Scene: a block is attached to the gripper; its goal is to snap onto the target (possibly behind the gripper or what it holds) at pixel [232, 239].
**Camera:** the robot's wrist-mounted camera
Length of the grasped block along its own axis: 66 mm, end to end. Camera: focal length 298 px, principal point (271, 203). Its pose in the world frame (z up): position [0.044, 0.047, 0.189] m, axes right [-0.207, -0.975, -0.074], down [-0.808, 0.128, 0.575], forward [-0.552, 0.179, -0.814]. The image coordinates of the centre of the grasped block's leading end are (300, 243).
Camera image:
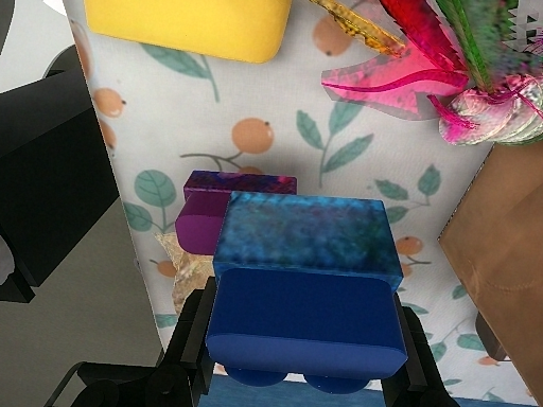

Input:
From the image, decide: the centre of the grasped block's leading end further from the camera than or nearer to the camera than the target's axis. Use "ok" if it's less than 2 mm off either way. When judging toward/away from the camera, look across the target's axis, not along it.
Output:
nearer
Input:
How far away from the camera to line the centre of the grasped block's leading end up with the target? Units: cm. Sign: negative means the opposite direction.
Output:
0.81
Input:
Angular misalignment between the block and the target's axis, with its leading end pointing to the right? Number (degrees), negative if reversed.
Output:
-1
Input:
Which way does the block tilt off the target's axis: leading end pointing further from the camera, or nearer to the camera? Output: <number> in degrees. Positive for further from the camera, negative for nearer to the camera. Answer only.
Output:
-8
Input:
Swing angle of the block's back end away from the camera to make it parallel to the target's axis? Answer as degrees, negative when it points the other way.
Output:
-8
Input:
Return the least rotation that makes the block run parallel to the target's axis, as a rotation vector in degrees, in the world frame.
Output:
[2, 8, 0]
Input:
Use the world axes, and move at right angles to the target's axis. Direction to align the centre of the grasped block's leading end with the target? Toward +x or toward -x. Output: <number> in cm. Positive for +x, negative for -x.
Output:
0.27
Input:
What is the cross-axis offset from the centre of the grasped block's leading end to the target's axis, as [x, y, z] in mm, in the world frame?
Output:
[2.7, 34.1, 0.0]
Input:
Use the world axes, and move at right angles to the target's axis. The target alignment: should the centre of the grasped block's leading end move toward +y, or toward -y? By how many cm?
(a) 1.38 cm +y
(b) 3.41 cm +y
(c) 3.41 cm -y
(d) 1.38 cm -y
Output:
b
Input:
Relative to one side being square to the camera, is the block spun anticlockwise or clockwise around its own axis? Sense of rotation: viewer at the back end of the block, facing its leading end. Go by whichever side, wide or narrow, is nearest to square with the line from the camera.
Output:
clockwise
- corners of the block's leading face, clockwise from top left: (230, 190), (384, 199), (353, 283), (239, 275)
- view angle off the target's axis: 44°
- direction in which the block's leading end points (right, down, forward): [0.08, -0.69, 0.72]
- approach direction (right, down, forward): [0.07, -0.58, 0.81]
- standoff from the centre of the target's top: 0.55 cm
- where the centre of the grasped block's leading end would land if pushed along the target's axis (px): (300, 235)
